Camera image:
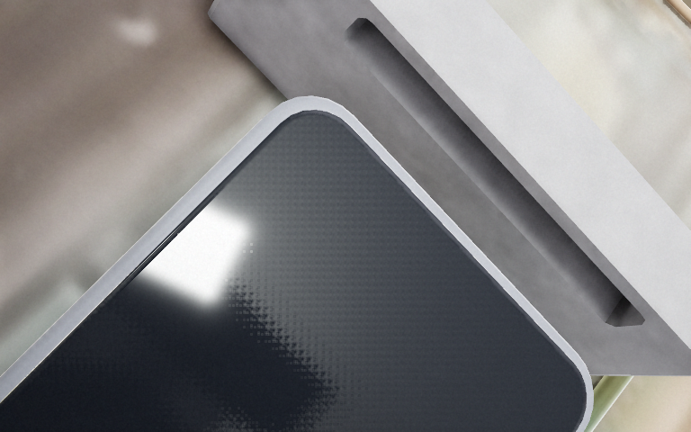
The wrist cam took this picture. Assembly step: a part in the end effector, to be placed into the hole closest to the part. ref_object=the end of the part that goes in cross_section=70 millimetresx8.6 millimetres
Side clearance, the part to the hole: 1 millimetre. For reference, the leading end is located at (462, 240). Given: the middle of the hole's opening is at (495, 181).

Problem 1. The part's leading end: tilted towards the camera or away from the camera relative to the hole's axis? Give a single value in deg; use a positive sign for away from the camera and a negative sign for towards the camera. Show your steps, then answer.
If it were straight, the part would be seen about 63° from end-on
It's seen about 68° from end-on
Its back end leans 68 - 63 = 5° away from the camera, so its leading end points towards the camera
Final answer: -5
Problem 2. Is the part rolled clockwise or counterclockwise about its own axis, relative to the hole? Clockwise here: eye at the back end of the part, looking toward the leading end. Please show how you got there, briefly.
Across its leading end, its midline runs from (327, 96) to (586, 372)
Matched to the hole, that would run from (326, 97) to (589, 372)
So it's rolled about 2° clockwise
Final answer: Clockwise
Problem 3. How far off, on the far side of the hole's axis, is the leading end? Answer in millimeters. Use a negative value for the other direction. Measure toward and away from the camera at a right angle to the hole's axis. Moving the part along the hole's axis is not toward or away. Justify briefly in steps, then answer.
Leading end at (462, 240), hole at (495, 181)
Gap along the axis ≈ 15.6 mm
Pushed straight in, it lands at (516, 174)
Its miss has a component of 18.7 px towards the camera
Scale that way ≈ 3.21 px/mm
Offset = 18.7 / 3.21 = 5.8 mm
Final answer: -5.8
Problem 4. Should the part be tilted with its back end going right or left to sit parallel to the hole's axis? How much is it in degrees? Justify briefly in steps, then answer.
Leading end at (462, 240)
30 mm back along its center line: (338, 386)
If it were straight, that would be at (344, 387)
The difference has a component of 4.9 px left
At about 7.01 px/mm, that's 4.9 / 7.01 = 0.7 mm
Its back end leans asin(0.7 / 30) = 1° that way, so its leading end points right
Final answer: Right, 1°
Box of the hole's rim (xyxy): [338, 12, 650, 327]
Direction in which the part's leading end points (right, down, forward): [0.65, -0.70, 0.31]
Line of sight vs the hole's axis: 59°
